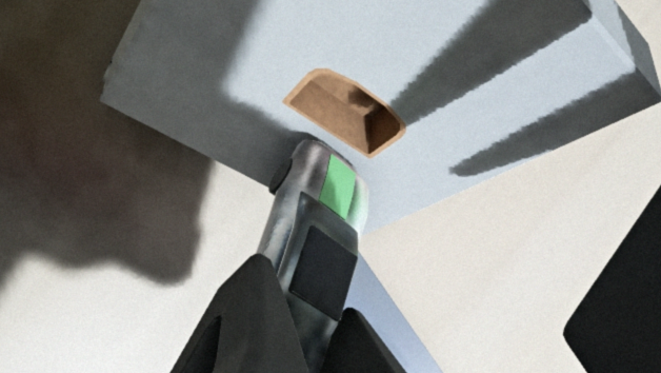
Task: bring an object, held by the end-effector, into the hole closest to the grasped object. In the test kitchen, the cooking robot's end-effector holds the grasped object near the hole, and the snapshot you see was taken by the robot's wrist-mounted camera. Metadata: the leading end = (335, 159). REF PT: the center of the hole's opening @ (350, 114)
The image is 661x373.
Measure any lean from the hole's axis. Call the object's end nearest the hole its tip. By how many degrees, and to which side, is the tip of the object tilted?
11.7° to the right
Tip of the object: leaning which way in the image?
Right
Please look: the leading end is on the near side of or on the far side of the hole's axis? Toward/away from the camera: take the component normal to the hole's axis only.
far side
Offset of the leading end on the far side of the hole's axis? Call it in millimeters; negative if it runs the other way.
13.5
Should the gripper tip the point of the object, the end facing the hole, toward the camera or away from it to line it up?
Toward the camera
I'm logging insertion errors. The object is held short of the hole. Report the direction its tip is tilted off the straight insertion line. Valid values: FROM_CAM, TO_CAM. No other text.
FROM_CAM
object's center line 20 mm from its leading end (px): (313, 227)
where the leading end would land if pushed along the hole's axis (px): (336, 155)
